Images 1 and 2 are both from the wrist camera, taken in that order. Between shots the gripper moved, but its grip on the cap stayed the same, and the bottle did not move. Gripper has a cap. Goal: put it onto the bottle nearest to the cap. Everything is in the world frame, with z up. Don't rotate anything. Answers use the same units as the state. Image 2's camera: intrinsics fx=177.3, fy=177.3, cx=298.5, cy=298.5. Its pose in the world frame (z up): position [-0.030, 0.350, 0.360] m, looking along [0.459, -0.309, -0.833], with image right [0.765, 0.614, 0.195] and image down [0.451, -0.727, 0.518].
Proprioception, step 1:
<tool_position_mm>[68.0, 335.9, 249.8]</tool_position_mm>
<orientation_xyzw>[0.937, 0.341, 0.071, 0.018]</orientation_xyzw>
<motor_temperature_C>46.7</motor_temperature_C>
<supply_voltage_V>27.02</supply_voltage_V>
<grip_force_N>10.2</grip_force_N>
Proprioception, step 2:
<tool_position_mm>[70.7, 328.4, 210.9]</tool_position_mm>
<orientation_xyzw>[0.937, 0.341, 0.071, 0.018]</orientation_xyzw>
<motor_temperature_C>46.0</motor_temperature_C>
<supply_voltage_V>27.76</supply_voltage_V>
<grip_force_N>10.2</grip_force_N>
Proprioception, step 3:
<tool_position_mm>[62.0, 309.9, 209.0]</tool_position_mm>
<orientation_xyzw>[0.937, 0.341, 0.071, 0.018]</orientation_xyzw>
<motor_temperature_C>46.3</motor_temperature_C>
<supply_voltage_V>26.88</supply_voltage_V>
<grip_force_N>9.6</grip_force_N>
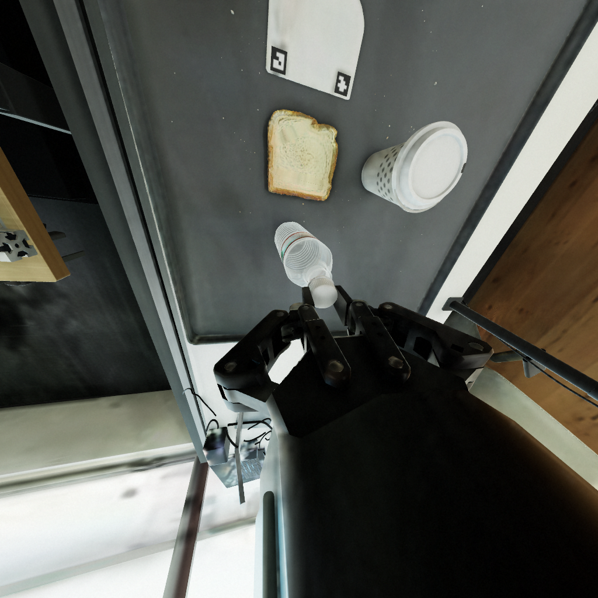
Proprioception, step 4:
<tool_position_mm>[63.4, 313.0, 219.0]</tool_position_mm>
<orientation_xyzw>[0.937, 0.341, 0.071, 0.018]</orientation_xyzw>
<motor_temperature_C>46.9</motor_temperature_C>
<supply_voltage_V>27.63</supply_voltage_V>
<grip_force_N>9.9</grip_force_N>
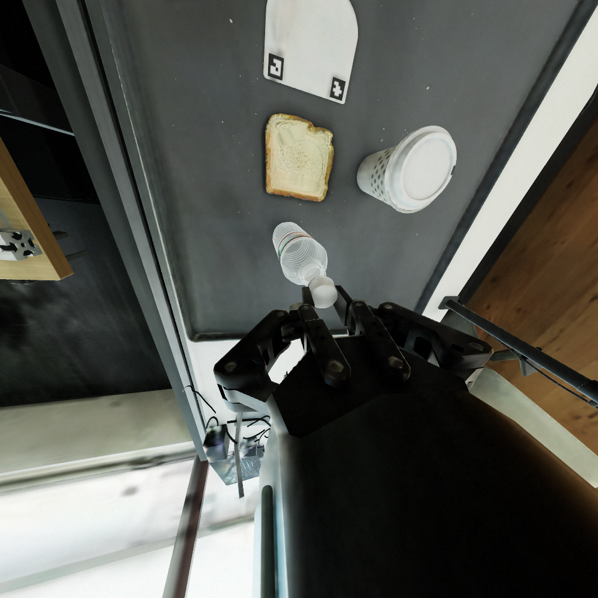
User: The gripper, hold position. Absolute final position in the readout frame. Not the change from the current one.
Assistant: [63.4, 313.0, 219.0]
